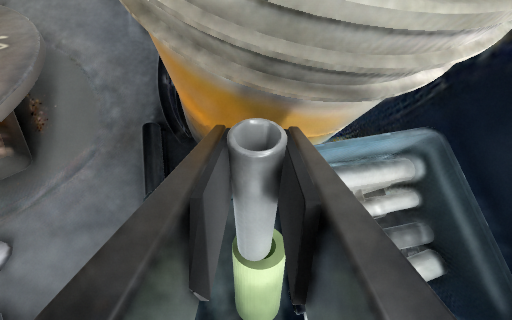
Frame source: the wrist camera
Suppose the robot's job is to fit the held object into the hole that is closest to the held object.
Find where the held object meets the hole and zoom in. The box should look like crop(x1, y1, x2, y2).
crop(130, 90, 330, 290)
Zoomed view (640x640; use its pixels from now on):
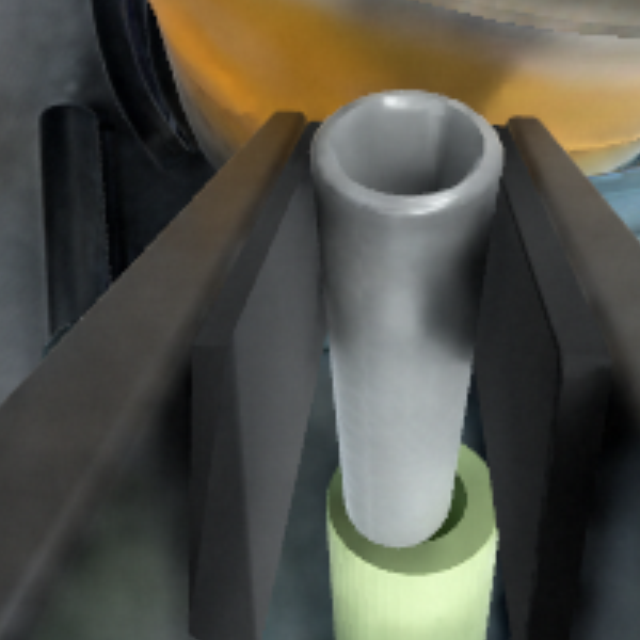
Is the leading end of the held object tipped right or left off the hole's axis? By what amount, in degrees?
Left, 1°
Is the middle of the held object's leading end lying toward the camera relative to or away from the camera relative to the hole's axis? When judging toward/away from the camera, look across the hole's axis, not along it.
Toward
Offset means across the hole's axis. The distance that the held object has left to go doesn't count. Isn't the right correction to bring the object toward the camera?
No
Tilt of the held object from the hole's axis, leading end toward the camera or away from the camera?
Away
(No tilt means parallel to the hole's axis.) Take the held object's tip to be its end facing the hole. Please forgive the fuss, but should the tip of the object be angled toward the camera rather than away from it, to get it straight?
Yes
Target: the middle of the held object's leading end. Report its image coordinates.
(397, 494)
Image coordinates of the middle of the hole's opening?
(413, 495)
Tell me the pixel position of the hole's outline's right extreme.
(467, 496)
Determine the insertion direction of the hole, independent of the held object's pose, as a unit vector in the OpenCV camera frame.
[-0.01, 0.86, 0.52]
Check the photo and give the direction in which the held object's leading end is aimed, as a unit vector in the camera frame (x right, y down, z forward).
[-0.02, 0.69, 0.72]
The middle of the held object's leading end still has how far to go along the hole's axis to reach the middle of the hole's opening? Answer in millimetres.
5 mm
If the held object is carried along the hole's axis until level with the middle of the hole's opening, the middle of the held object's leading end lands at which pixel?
(397, 513)
